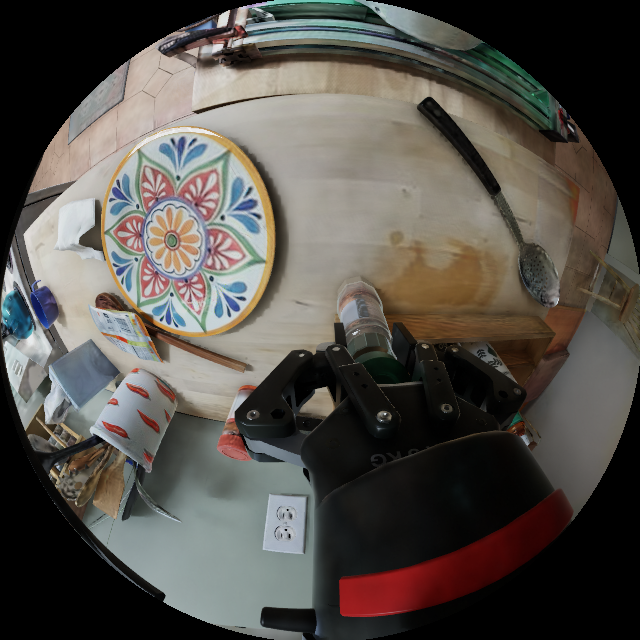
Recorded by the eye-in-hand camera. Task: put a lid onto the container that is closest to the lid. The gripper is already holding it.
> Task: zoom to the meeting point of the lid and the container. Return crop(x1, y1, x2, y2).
crop(330, 330, 430, 430)
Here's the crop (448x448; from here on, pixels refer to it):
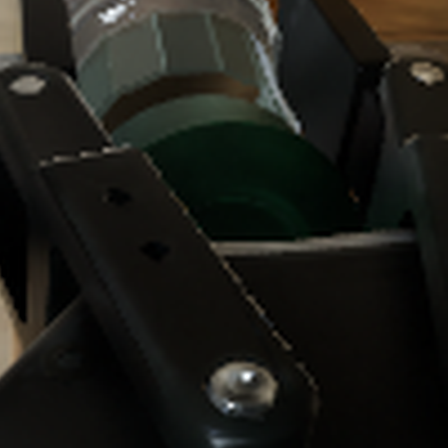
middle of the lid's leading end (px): (198, 221)
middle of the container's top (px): (184, 146)
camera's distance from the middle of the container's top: 16.3 cm
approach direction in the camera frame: [0.03, -0.55, 0.84]
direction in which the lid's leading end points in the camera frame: [0.04, -0.13, 0.99]
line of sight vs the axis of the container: 45°
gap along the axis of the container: 16.1 mm
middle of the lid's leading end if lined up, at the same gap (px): (199, 221)
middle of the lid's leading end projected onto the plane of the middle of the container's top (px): (183, 146)
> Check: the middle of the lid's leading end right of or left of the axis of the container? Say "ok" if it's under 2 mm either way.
ok
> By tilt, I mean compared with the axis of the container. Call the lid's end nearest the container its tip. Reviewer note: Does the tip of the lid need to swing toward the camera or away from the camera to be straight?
The tip needs to swing 25° toward the camera.
